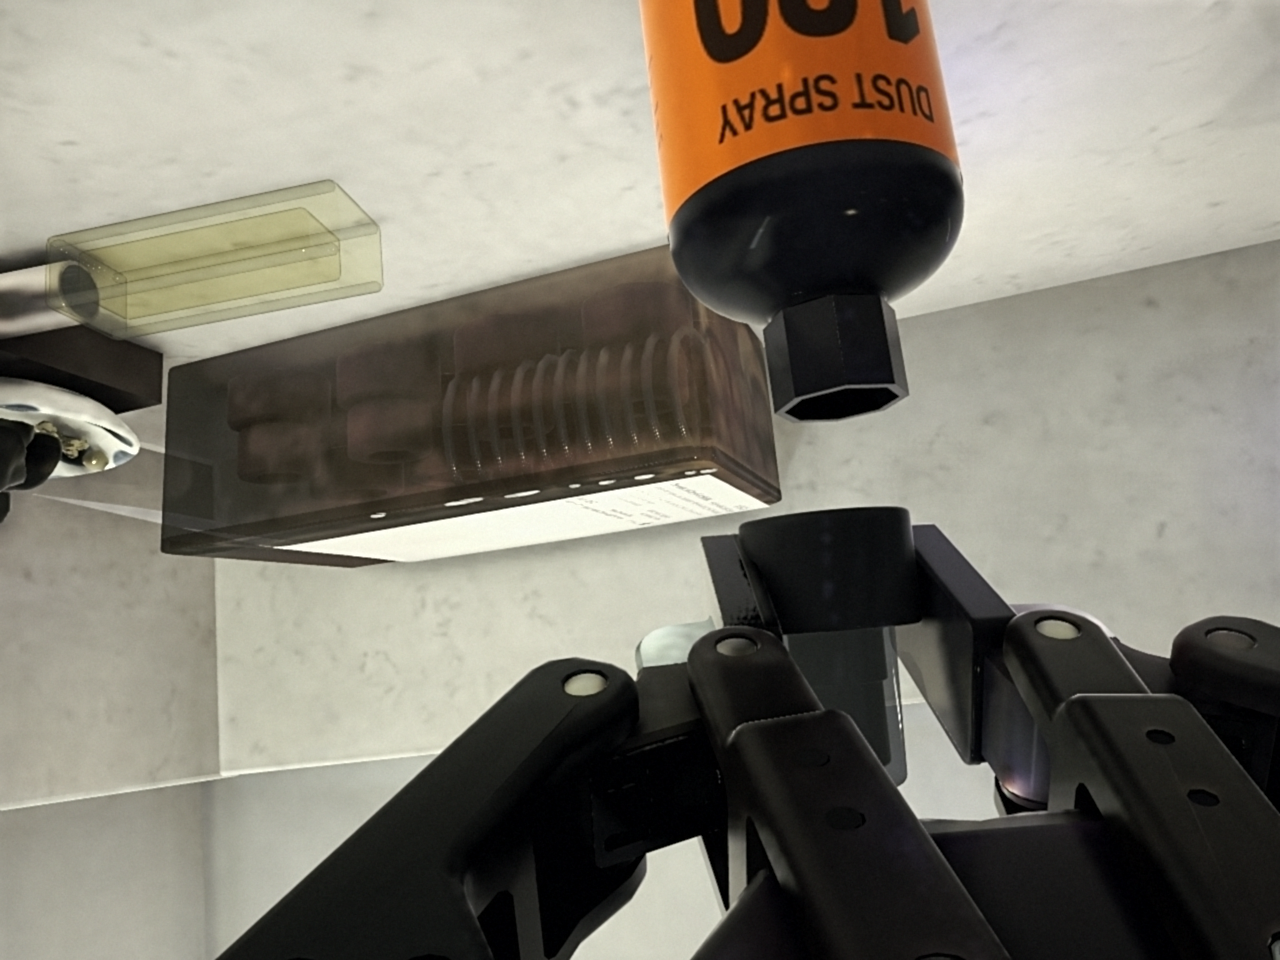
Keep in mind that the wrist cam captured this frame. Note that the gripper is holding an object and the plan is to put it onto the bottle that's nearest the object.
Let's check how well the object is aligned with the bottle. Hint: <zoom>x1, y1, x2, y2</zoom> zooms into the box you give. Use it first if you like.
<zoom>600, 230, 1060, 690</zoom>
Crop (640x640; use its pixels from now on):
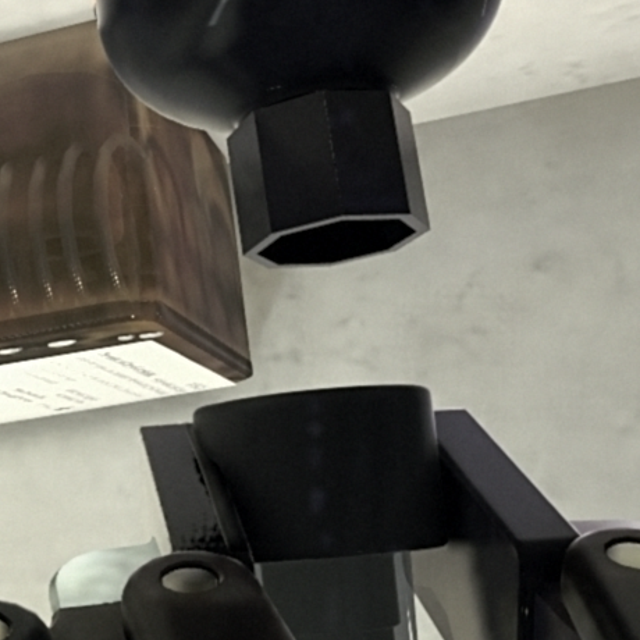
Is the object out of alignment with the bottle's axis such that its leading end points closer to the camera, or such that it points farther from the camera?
Closer
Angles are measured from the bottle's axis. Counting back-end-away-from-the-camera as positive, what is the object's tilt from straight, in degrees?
4 degrees
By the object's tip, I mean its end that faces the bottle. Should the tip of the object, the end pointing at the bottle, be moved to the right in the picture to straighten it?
No
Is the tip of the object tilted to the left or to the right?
The tip is tilted to the right.
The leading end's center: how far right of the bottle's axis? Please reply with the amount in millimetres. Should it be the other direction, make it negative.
-5
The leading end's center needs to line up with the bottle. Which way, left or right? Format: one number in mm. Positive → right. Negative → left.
5
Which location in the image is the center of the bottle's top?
(335, 242)
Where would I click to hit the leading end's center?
(309, 398)
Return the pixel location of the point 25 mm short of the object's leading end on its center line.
(334, 628)
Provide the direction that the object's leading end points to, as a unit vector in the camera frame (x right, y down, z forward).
[-0.08, -0.99, 0.13]
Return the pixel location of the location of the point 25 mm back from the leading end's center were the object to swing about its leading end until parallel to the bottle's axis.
(344, 628)
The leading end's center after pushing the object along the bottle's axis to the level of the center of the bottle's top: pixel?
(287, 250)
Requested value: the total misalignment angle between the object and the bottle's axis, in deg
5 degrees
